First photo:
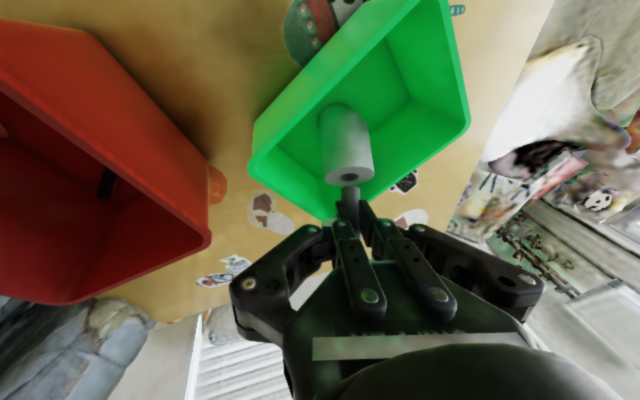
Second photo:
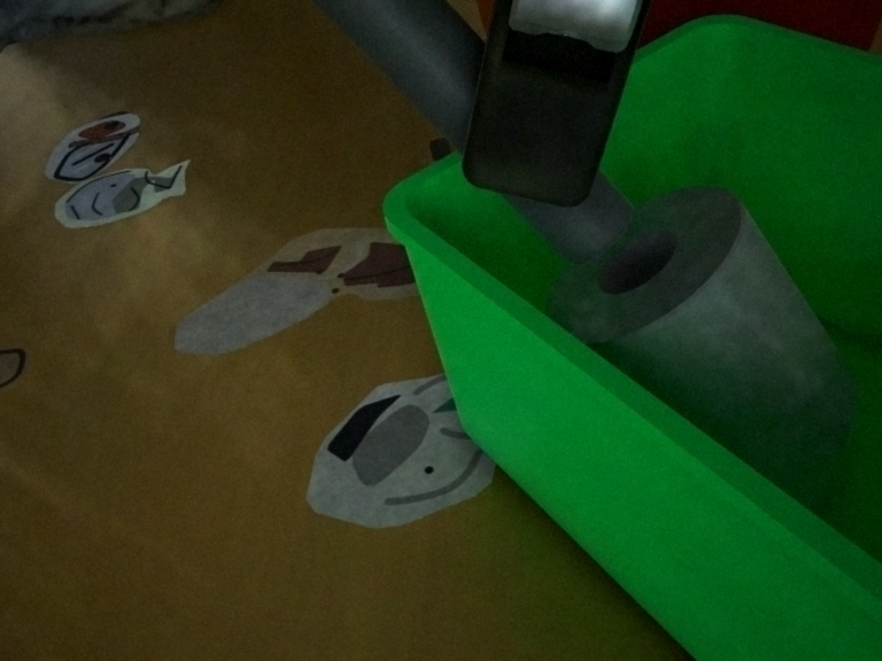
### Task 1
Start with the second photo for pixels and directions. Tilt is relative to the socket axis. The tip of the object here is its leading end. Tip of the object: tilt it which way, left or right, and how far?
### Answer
5° to the left
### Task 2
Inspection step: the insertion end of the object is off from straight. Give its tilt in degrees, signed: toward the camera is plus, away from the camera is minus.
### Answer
5°
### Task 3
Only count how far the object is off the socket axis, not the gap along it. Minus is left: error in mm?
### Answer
-2.2 mm
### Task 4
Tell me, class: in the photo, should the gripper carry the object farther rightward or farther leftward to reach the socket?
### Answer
It should carry it farther rightward.
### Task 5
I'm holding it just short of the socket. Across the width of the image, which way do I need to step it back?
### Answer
To the right.
